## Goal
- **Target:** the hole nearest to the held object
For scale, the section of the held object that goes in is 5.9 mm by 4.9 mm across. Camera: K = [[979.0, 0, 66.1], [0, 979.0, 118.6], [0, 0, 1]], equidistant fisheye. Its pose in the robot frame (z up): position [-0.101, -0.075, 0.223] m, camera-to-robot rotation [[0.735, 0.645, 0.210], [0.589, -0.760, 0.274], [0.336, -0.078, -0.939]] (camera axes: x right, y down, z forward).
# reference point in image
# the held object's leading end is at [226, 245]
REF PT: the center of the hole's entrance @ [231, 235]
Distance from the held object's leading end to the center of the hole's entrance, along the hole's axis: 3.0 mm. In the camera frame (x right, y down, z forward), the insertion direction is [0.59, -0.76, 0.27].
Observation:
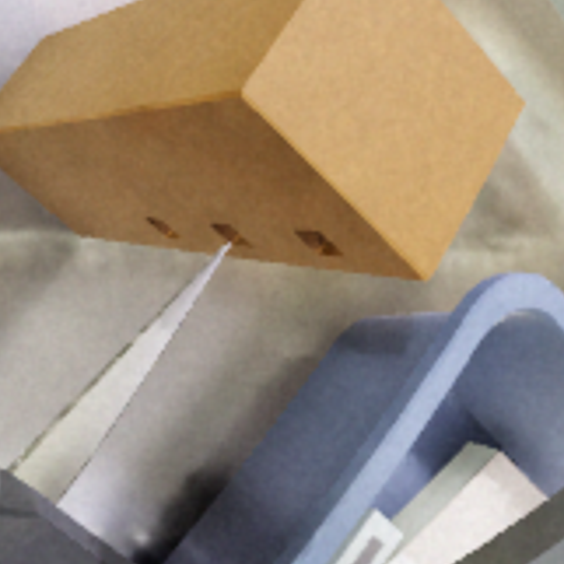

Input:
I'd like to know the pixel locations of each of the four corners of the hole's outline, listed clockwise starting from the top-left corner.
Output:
[207, 223], [229, 224], [254, 247], [232, 245]
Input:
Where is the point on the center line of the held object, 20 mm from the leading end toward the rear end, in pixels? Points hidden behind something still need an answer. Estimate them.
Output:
[149, 343]
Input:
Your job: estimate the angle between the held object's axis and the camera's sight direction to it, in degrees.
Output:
75
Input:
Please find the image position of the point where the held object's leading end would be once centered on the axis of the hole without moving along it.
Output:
[221, 249]
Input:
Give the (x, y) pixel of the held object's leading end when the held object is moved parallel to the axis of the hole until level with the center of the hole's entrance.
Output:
[236, 230]
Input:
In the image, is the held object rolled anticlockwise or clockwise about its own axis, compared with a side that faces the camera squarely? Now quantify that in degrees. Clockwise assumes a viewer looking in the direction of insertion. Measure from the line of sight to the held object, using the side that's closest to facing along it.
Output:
Can't tell exactly from this view: probably between 25° clockwise and 20° anticlockwise. A closer look or another angle would help.
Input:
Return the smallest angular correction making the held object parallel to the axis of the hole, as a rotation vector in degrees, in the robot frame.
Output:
[-2, 0, 3]
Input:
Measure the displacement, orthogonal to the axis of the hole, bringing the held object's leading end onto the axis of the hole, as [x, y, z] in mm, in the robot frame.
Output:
[1.4, 0.0, -3.6]
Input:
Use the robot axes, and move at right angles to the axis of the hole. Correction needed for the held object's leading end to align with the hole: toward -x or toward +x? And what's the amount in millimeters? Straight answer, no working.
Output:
1.4 mm +x
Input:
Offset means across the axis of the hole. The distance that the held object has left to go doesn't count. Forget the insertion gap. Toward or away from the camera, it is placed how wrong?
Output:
Too much toward the camera
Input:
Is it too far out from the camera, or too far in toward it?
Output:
Too far in toward the camera, 3.9 mm.
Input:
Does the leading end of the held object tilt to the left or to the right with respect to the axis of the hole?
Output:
Right
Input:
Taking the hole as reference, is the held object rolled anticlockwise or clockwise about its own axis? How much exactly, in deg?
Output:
Unclear from this view: somewhere between 17° clockwise and 28° anticlockwise. A closer look or another angle would help.
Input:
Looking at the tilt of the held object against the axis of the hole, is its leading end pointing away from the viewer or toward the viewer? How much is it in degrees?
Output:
0°
